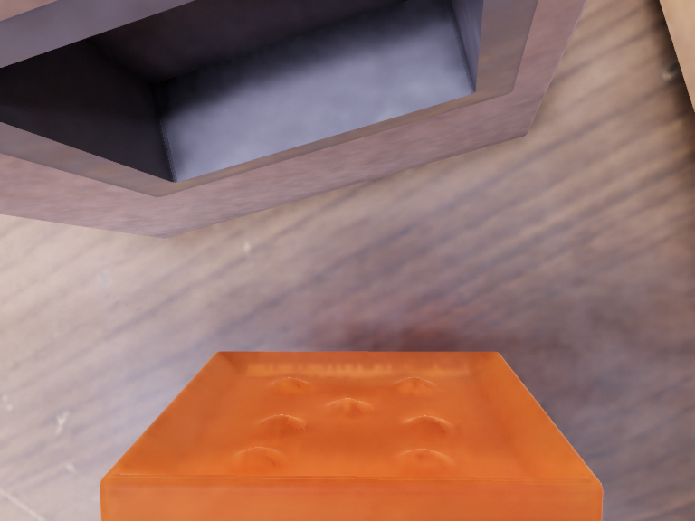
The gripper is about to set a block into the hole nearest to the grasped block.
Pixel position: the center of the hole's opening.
(273, 93)

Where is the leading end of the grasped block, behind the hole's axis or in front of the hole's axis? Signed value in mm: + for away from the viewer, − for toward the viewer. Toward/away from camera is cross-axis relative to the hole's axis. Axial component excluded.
13.1

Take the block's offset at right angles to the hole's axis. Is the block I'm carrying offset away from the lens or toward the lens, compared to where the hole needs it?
It's offset away from the lens.

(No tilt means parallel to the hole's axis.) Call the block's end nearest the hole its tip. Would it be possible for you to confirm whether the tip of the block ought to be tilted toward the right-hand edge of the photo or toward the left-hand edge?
It ought to be tilted toward the left-hand edge.

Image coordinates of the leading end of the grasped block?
(353, 396)

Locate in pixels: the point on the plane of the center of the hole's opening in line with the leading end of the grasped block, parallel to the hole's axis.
(285, 123)

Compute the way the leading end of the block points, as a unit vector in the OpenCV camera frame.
[-0.01, -0.99, -0.12]

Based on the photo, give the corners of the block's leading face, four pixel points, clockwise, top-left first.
(214, 349), (500, 350), (607, 483), (94, 478)

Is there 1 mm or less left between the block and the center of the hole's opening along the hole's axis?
no

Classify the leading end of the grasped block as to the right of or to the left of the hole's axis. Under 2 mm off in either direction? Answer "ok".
ok

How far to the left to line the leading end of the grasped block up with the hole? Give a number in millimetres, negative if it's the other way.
0.6

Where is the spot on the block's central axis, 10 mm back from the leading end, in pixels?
(353, 462)

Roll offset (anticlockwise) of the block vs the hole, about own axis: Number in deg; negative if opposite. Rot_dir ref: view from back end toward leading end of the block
-7

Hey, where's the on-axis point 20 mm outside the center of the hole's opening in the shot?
(310, 242)

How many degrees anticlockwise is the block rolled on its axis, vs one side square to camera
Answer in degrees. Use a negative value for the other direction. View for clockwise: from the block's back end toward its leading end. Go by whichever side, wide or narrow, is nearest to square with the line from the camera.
1

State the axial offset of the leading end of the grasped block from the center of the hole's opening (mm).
41.9

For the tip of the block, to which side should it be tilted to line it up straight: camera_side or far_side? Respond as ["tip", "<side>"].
["tip", "far_side"]

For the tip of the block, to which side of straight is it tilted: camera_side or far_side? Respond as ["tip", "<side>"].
["tip", "camera_side"]

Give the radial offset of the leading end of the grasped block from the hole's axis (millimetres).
13.1
